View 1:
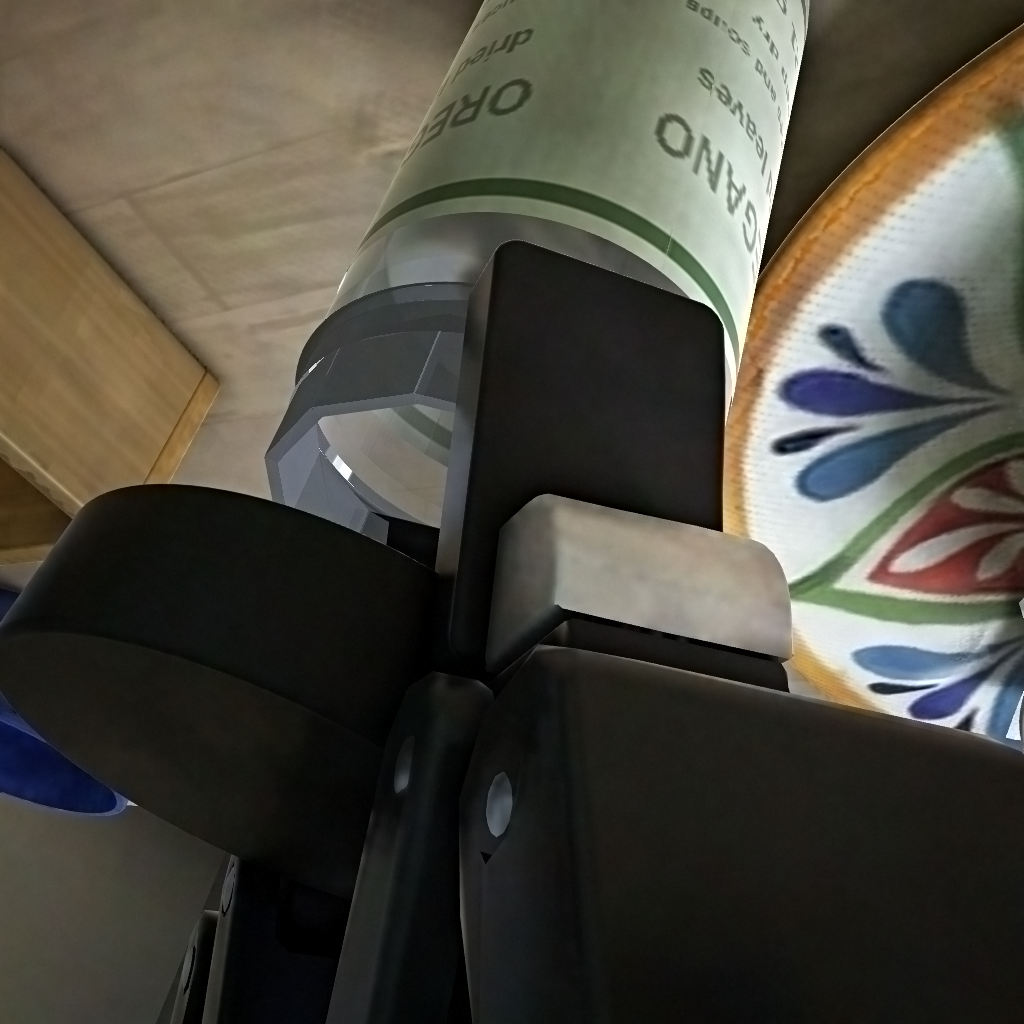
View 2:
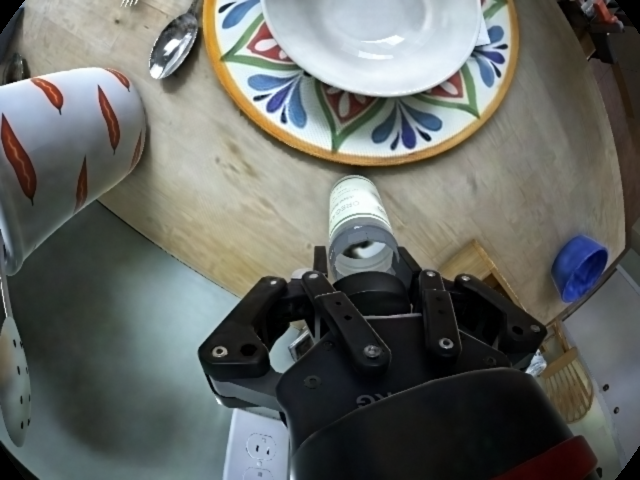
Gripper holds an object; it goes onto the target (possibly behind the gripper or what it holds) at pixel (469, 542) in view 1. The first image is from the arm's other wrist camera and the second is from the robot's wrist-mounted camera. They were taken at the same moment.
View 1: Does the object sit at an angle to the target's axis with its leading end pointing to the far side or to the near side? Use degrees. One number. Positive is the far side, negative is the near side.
-2
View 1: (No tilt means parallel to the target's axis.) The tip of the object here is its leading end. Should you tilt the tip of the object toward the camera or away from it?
away
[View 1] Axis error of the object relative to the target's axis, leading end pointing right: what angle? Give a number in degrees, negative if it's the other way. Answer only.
5
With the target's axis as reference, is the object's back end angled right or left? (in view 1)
left
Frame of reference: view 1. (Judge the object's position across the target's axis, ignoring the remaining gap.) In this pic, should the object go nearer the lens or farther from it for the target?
Farther
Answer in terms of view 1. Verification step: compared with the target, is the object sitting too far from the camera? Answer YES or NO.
NO
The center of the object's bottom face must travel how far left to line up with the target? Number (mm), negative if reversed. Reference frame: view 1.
-9.0
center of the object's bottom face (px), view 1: [326, 659]
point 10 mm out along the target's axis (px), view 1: [441, 624]
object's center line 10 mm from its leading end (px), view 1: [277, 757]
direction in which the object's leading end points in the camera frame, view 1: [0.34, -0.77, 0.54]
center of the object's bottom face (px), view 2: [365, 300]
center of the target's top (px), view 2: [366, 268]
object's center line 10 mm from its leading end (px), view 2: [367, 314]
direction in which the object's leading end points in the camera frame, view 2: [-0.02, -0.62, 0.78]
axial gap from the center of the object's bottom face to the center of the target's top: 18.9 mm
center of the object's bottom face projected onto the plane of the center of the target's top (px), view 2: [362, 279]
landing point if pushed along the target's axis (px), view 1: [391, 497]
